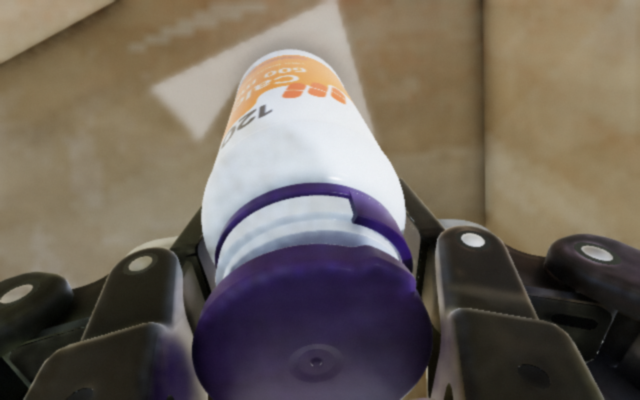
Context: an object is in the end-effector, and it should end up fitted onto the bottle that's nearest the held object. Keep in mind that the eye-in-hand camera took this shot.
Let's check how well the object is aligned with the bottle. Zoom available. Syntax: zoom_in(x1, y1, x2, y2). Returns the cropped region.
zoom_in(70, 30, 440, 400)
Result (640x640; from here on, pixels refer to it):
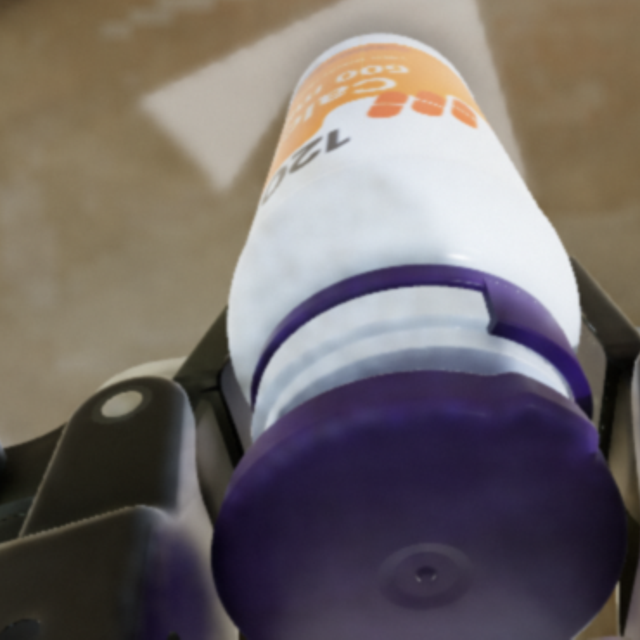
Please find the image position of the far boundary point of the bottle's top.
[433, 535]
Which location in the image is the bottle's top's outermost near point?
[411, 348]
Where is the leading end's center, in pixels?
[426, 528]
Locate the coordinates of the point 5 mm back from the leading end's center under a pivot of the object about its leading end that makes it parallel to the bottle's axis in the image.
[432, 580]
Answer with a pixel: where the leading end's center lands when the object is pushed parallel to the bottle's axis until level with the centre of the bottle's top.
[418, 461]
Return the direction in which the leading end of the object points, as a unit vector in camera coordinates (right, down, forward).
[-0.07, -0.41, 0.91]
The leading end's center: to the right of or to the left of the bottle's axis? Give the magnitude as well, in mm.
Left, 1 mm
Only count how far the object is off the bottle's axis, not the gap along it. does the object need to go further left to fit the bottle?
no
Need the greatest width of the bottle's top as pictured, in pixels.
315 px
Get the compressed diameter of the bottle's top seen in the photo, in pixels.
186 px
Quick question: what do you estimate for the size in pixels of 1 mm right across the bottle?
8.9
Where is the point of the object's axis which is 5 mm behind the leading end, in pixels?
[429, 574]
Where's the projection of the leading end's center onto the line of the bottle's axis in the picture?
[433, 527]
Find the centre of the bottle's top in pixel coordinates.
[424, 460]
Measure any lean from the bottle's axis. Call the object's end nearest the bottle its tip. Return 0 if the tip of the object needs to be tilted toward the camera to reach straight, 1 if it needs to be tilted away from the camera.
0
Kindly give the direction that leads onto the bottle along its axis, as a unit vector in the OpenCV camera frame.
[-0.13, -0.61, 0.78]
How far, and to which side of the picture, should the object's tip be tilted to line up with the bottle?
2° to the left
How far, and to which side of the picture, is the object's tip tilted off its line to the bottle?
2° to the right
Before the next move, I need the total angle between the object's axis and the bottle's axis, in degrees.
14°
